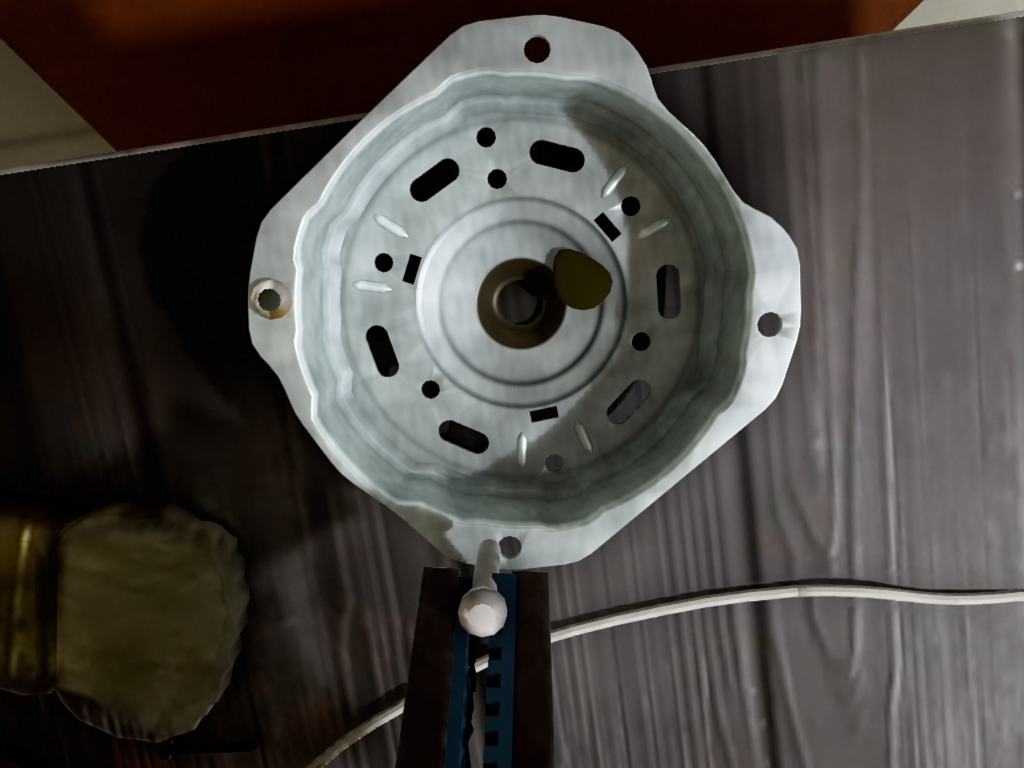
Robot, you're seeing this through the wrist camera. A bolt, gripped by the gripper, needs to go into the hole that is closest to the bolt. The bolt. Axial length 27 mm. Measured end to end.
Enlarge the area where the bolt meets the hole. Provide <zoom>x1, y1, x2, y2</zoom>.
<zoom>420, 480, 570, 630</zoom>
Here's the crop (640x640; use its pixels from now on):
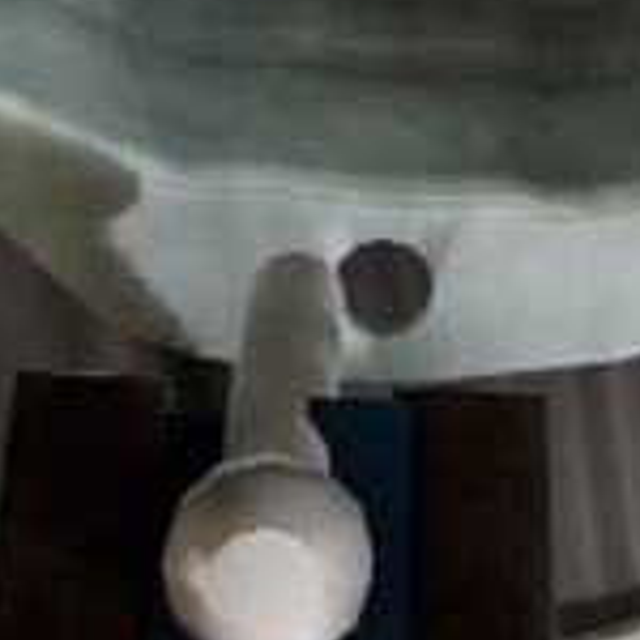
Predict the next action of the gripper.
Shift the bolt 3.8 mm to the right and 2.9 mm away from the viewer. Then slide it straight in.
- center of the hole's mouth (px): (382, 288)
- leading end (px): (295, 292)
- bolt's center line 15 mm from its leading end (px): (280, 437)
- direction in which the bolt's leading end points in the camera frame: [0.01, -0.16, 0.99]
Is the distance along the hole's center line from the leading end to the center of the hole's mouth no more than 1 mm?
no
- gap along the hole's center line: 8.2 mm
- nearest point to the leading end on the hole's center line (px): (382, 359)
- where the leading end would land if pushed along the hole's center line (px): (300, 224)
